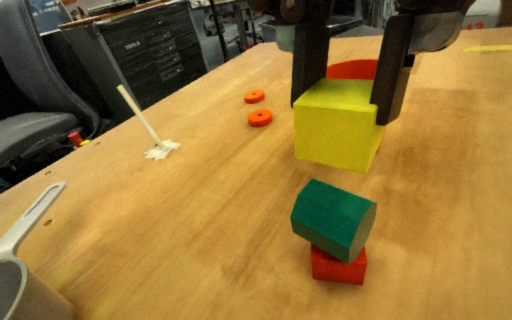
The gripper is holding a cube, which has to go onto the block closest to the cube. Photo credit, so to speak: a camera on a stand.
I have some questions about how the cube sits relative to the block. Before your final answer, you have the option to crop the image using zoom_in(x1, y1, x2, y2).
zoom_in(220, 90, 440, 310)
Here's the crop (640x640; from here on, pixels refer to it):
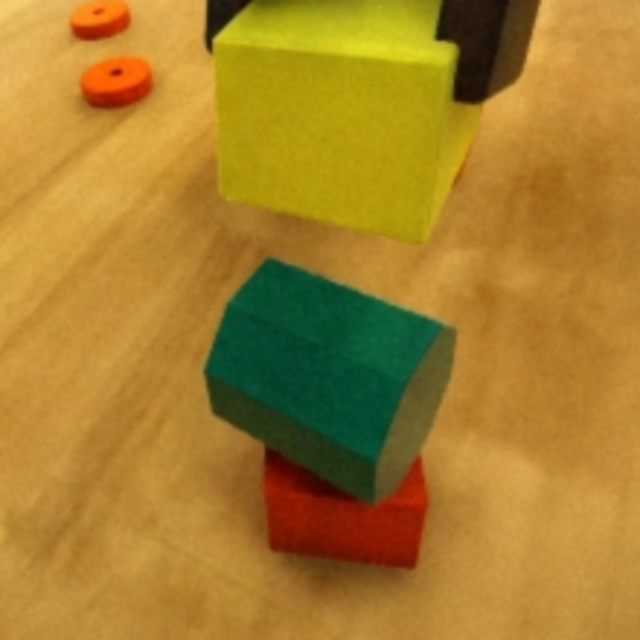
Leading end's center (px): [346, 168]
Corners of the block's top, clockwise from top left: [268, 253], [444, 322], [403, 384], [224, 301]

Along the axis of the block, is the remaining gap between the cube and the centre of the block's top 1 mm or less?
No

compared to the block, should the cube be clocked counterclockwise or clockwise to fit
clockwise
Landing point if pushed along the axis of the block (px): [345, 299]
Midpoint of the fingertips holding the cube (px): [349, 72]

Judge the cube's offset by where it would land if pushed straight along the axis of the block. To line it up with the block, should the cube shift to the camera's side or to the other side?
the camera's side
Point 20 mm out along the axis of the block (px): [327, 236]
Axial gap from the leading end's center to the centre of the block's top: 33 mm

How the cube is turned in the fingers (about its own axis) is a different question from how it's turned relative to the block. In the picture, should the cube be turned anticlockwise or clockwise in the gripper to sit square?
clockwise
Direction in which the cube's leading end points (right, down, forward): [0.21, 0.77, 0.60]
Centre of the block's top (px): [328, 311]
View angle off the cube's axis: 53°
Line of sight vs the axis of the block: 42°
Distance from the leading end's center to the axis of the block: 5 mm
